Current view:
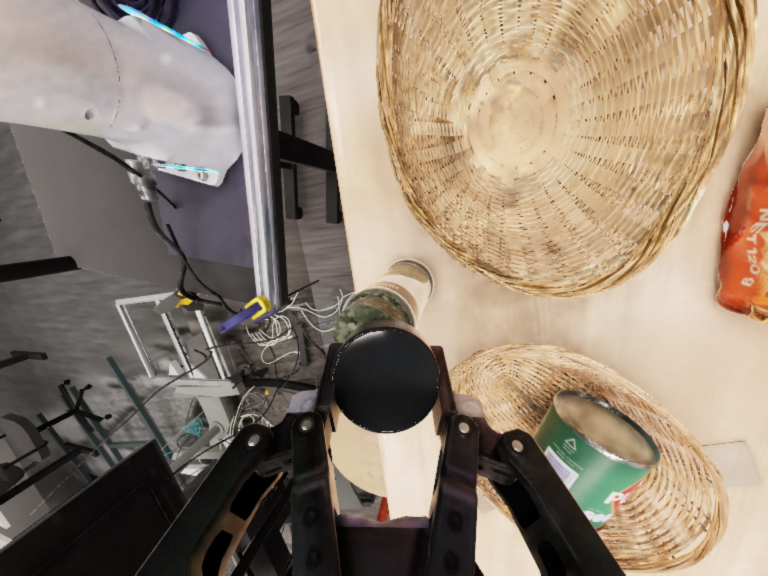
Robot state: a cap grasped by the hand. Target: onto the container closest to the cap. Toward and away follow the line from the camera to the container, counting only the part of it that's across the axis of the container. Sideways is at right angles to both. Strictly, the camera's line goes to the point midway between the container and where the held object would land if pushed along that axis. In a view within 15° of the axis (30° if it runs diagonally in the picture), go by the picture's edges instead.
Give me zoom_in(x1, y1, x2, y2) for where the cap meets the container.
zoom_in(310, 250, 500, 440)
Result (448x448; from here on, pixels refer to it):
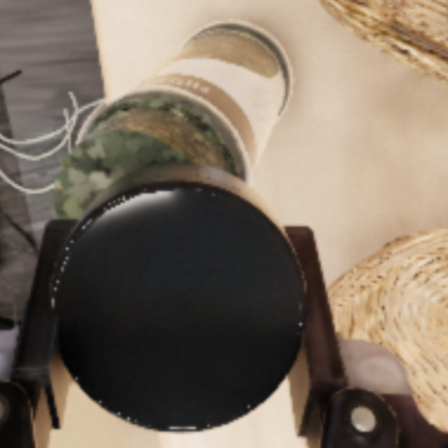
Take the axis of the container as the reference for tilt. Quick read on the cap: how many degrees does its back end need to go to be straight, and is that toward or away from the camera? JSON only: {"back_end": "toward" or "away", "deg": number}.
{"back_end": "away", "deg": 19}
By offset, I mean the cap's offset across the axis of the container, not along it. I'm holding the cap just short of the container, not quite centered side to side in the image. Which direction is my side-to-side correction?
Leftward.
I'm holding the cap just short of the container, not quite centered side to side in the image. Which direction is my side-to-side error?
Rightward.
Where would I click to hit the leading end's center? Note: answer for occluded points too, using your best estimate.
[179, 272]
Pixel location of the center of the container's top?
[132, 212]
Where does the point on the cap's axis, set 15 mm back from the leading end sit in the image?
[177, 300]
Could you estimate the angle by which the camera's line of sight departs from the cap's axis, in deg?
20°
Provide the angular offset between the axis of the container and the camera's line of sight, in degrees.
35°
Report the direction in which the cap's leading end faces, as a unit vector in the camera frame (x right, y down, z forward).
[0.03, -0.07, 1.00]
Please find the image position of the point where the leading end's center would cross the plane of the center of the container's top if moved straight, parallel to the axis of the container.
[190, 250]
